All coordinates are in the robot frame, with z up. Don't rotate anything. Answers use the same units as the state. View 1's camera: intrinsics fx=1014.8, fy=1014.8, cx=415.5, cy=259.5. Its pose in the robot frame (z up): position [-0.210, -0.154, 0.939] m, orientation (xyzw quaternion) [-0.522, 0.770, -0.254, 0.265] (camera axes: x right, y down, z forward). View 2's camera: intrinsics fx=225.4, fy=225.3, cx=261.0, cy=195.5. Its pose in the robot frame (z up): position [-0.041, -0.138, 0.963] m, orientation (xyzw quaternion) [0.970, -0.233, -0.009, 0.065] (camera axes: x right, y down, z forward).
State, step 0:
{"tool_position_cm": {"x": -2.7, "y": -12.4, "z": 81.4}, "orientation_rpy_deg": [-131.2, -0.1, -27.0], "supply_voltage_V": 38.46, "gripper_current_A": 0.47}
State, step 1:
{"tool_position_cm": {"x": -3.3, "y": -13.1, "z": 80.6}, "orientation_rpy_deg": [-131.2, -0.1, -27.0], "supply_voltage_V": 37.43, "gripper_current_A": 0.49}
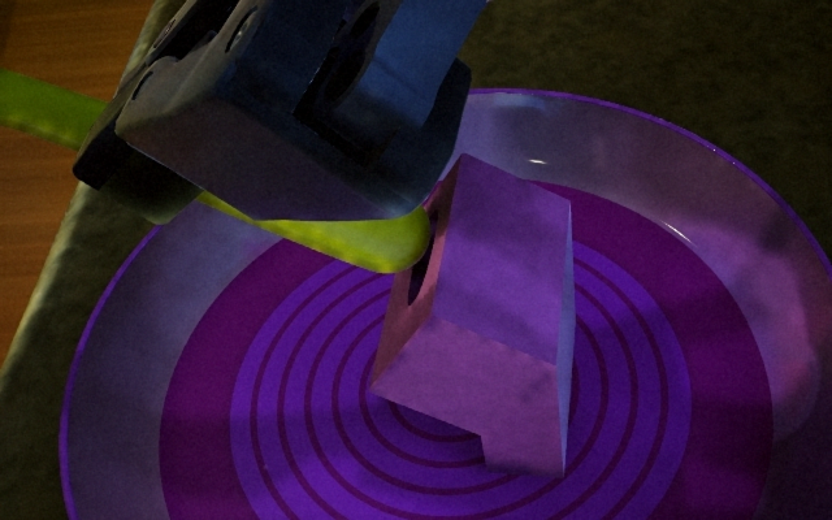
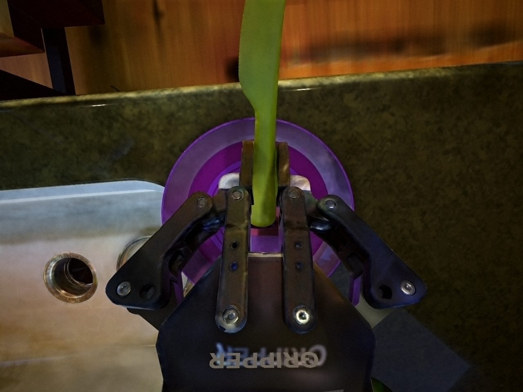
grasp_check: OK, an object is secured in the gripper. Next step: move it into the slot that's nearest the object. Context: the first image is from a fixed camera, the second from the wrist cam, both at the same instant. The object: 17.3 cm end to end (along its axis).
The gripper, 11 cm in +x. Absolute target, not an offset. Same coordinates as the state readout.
{"x": 7.7, "y": -13.1, "z": 80.6}

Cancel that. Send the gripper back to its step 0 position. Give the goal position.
{"x": -2.7, "y": -12.4, "z": 81.4}

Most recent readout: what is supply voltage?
37.43 V
